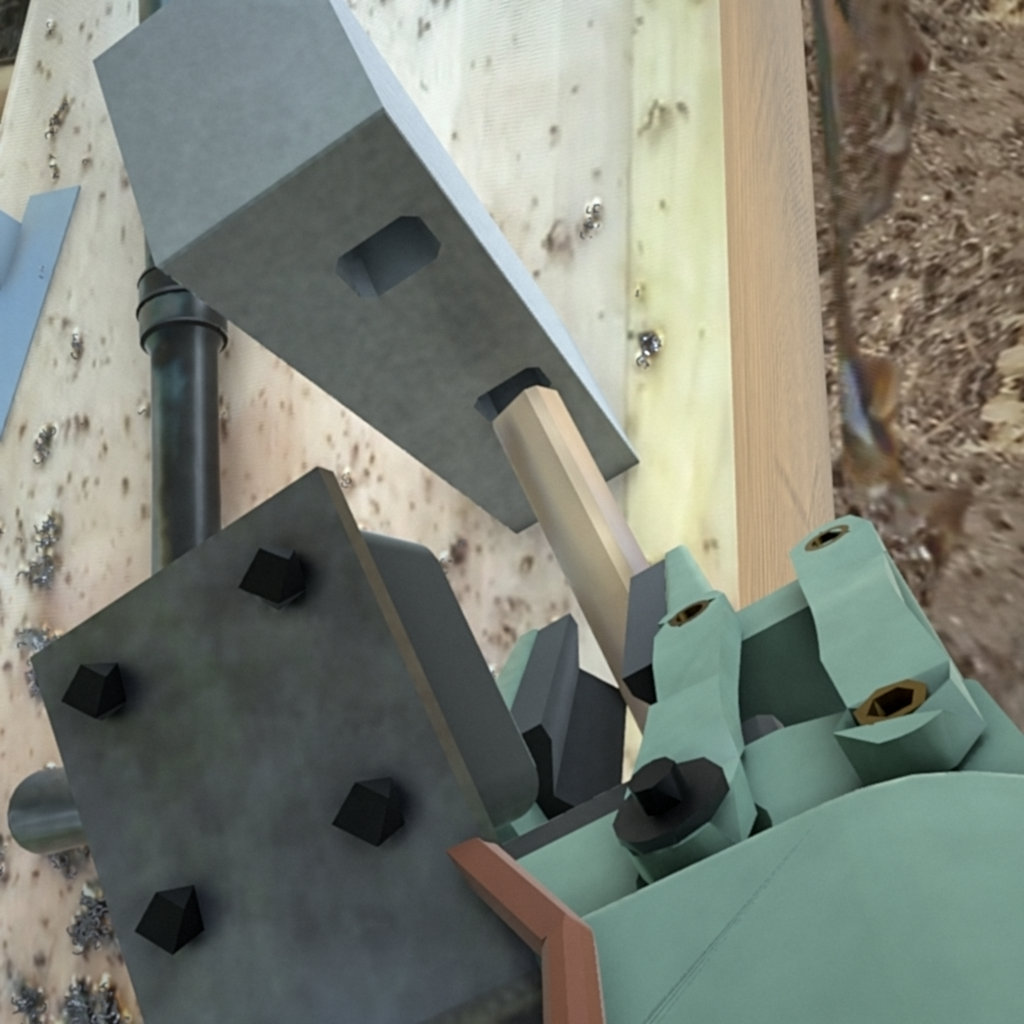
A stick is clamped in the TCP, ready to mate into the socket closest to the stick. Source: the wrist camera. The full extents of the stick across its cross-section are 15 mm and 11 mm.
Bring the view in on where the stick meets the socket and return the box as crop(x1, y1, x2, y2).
crop(330, 290, 700, 660)
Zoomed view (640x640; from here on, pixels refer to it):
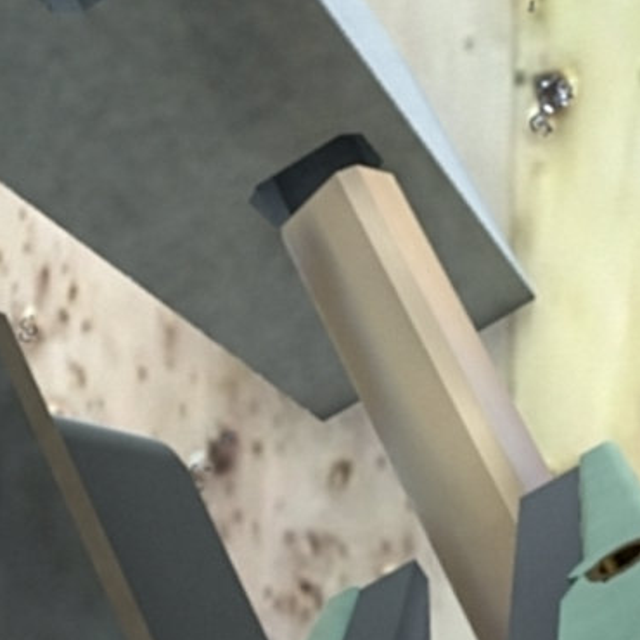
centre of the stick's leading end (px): (336, 206)
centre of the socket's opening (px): (316, 181)
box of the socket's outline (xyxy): [241, 124, 389, 233]
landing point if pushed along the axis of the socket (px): (315, 164)

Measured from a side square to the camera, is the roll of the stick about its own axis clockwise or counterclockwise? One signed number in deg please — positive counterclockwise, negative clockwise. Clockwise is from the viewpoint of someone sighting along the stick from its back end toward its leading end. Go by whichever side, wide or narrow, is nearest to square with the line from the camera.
32

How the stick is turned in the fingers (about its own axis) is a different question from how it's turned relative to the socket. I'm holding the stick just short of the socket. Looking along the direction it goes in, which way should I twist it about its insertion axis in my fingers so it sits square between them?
Clockwise

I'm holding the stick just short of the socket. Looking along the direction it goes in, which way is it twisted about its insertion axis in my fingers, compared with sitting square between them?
Counterclockwise

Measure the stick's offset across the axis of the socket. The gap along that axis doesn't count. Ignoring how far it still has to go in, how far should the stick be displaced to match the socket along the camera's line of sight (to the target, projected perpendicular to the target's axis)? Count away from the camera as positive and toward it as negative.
+3.7 mm

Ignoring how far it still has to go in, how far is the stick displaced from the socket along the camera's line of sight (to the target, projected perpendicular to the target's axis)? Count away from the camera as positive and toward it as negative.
-3.7 mm

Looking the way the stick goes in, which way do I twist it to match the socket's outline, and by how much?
Clockwise, 23°

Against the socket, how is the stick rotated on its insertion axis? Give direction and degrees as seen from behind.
Anticlockwise 23°

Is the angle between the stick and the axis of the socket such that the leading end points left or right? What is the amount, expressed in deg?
0°
